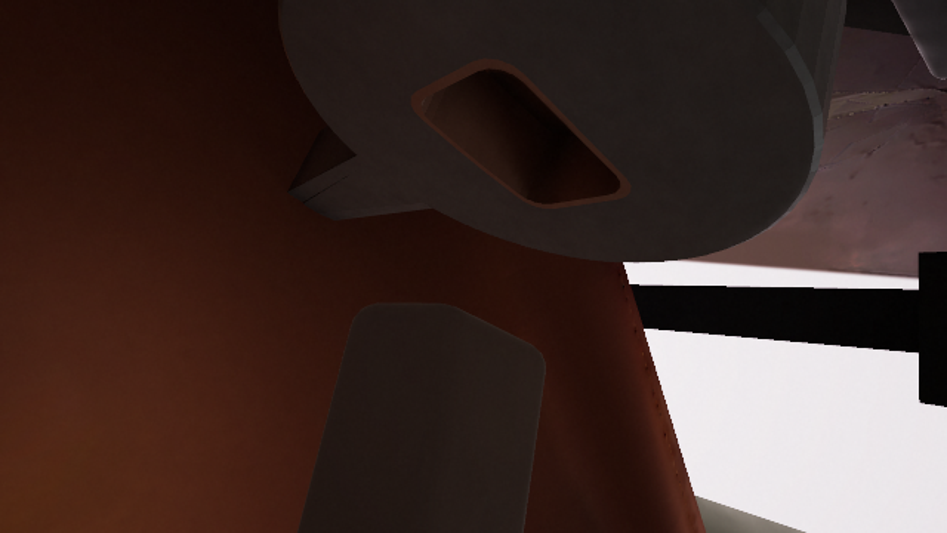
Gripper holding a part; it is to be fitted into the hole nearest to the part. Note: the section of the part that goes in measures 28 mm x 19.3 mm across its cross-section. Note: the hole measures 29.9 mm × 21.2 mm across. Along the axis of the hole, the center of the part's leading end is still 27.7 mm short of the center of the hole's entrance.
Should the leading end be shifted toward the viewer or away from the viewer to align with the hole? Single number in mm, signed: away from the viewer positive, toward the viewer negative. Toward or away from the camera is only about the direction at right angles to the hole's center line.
-6.1
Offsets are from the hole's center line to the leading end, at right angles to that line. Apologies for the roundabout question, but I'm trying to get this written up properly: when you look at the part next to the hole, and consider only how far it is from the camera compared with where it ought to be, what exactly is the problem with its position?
It's too far from the camera
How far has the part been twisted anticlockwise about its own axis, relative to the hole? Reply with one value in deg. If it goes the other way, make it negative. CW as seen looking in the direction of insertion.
-13
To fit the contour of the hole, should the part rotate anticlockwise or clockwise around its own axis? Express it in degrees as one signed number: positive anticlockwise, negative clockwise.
13
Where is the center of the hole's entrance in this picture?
[520, 148]
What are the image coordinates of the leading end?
[458, 323]
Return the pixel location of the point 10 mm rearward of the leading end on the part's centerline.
[445, 391]
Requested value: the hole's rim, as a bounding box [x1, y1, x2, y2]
[409, 59, 631, 206]
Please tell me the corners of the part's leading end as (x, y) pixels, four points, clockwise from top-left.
[355, 297], [450, 296], [549, 347], [463, 342]
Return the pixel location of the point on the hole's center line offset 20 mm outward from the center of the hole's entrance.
[475, 264]
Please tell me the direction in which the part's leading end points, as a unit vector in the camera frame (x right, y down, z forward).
[0.18, -0.94, 0.30]
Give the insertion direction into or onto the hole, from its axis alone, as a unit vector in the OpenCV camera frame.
[0.34, -0.89, 0.30]
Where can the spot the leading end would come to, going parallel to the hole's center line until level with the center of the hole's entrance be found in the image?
[517, 168]
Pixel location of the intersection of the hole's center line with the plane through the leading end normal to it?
[456, 313]
